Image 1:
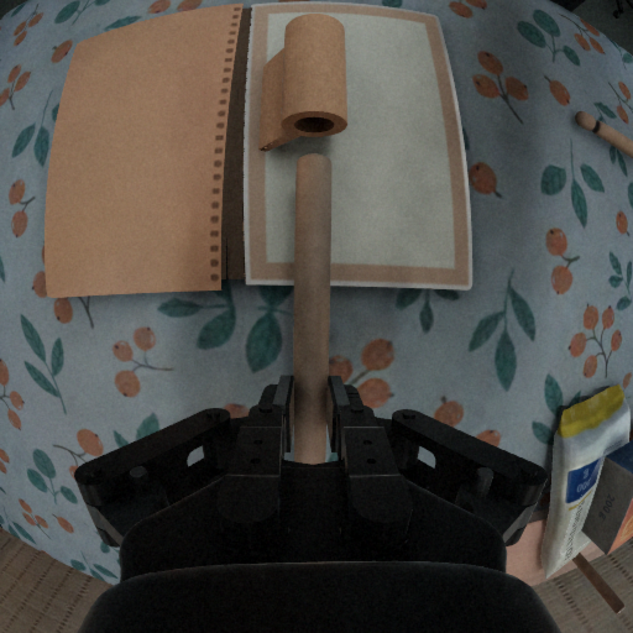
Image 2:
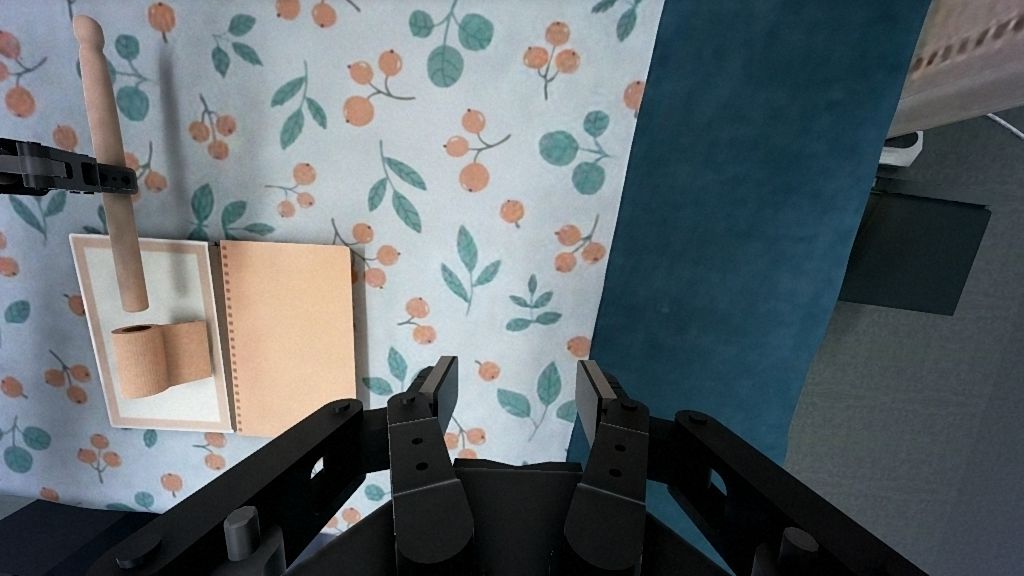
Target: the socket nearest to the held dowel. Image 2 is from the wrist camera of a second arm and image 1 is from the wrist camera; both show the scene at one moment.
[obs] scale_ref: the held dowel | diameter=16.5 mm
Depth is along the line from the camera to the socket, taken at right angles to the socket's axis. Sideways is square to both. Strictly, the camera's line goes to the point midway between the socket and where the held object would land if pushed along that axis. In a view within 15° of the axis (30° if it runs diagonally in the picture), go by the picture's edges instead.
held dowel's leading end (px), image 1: (314, 155)
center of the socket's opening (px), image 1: (314, 125)
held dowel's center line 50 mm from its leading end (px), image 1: (312, 260)
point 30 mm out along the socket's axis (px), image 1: (313, 184)
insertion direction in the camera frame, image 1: [0.00, -0.99, -0.17]
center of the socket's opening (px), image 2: (136, 328)
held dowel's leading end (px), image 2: (136, 311)
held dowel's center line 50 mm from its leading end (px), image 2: (127, 257)
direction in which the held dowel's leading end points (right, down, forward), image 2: [-0.06, 0.98, 0.20]
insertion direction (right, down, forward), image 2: [-0.05, 0.98, 0.18]
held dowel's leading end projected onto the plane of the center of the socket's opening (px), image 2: (139, 328)
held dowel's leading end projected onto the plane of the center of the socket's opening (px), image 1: (314, 126)

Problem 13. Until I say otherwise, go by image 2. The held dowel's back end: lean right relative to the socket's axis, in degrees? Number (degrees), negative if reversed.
-1

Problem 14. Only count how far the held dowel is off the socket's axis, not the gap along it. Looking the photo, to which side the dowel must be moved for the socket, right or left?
Left

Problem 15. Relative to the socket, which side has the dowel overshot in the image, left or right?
Right

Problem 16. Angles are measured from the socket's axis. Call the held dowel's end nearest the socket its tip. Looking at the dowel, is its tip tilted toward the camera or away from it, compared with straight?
away

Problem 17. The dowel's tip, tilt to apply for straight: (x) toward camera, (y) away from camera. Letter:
x
